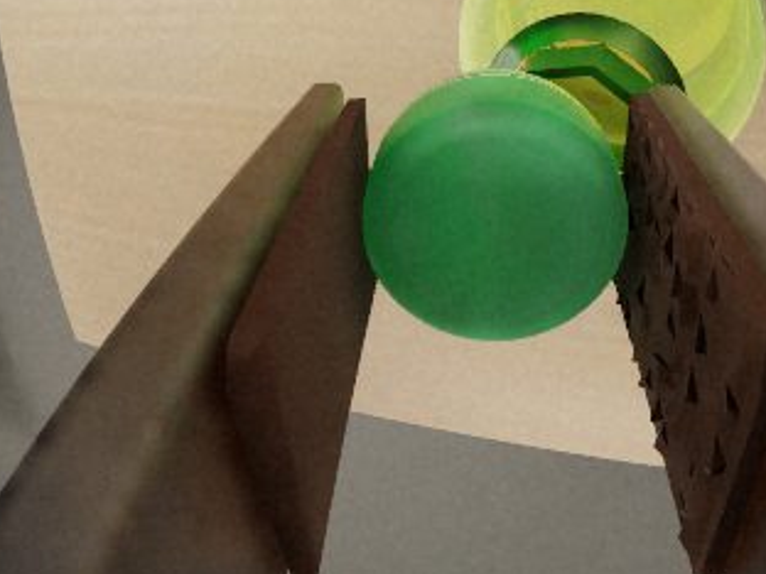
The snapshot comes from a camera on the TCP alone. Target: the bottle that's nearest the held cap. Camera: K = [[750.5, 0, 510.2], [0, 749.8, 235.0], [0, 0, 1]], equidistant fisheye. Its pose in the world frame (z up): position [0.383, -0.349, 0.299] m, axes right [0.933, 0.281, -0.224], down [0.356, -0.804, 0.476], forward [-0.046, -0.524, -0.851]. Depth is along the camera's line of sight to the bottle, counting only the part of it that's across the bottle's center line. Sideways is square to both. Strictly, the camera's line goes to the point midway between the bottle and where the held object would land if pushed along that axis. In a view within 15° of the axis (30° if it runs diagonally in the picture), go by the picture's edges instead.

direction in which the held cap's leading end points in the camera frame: [-0.02, -0.46, 0.89]

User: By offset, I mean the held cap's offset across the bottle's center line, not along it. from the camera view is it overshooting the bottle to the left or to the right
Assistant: to the left

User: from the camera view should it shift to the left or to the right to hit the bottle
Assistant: to the right

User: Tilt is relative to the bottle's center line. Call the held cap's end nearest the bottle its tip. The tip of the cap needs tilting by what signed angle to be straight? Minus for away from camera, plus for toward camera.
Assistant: +7°

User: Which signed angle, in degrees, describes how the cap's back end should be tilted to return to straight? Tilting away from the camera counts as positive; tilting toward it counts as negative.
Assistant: +7°
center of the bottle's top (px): [569, 149]

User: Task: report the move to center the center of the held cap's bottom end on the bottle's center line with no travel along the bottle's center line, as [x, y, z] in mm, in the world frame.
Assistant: [7.3, 2.7, 0.0]

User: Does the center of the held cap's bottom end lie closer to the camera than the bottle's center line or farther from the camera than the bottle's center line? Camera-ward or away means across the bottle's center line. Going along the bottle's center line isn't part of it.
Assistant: farther

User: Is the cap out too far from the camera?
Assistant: Yes

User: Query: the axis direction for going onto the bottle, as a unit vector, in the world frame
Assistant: [0.00, 0.00, -1.00]

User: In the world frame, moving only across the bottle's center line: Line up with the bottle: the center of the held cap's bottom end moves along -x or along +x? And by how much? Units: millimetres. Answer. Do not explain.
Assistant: 7 mm +x
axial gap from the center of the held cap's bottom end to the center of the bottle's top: 11 mm
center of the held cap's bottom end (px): [494, 181]

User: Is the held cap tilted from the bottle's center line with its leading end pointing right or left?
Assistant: left

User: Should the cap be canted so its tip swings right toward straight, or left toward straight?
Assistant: Right
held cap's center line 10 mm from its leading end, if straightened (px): [473, 217]
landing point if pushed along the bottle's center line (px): [514, 147]
